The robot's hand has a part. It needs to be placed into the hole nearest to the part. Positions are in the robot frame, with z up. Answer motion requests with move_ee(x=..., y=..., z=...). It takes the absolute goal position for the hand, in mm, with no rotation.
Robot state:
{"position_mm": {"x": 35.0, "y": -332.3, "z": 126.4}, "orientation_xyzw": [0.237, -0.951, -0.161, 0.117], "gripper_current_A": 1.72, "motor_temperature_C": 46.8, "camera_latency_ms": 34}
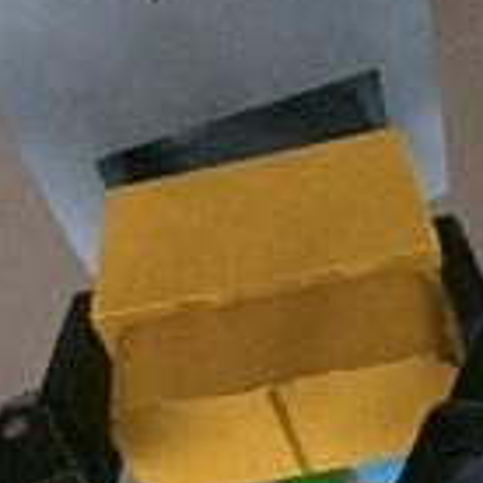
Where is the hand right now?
{"x": 35.0, "y": -332.3, "z": 126.4}

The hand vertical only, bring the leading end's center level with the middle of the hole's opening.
move_ee(x=35.0, y=-332.3, z=110.6)

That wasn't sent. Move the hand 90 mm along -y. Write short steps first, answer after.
Now at {"x": 35.0, "y": -332.3, "z": 126.4}
Move by {"x": 0.0, "y": -90.0, "z": 0.0}
x: 35.0 + 0.0 = 35.0
y: -332.3 - 90.0 = -422.3
z: 126.4 + 0.0 = 126.4
Answer: move_ee(x=35.0, y=-422.3, z=126.4)
